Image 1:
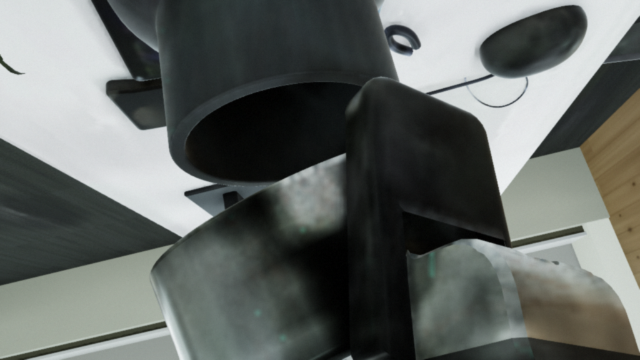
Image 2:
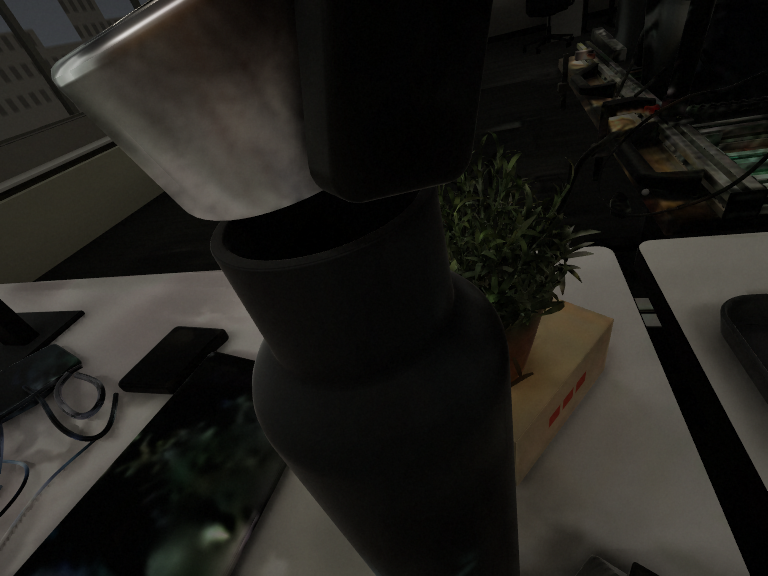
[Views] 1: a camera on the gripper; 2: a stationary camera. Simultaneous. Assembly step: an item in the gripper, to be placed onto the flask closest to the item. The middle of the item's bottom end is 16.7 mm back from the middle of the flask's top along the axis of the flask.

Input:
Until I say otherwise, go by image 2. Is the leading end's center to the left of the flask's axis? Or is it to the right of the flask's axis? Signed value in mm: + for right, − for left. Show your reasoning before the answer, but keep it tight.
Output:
Leading end at [311, 112], flask at [321, 200]
Gap along the axis ≈ 16.7 mm
Pushed straight on, it lands at [338, 196]
Its miss has a component of 18.0 px right
Scale that way ≈ 4.79 px/mm
Offset = 18.0 / 4.79 = 3.8 mm
=> 3.8
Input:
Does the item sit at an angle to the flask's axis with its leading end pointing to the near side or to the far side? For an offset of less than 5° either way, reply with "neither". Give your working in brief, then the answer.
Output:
If it were straight, the item would be seen about 80° from end-on
It's seen about 72° from end-on
Its rear end leans 80 - 72 = 8° to the near side, so its leading end points to the far side
=> far side
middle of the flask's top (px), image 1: [291, 141]
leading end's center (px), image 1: [299, 214]
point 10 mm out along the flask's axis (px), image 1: [301, 186]
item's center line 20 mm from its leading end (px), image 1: [347, 316]
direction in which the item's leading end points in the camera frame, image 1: [-0.43, -0.87, 0.23]
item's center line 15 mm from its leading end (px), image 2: [259, 21]
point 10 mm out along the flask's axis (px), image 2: [304, 153]
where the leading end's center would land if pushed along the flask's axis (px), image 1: [283, 135]
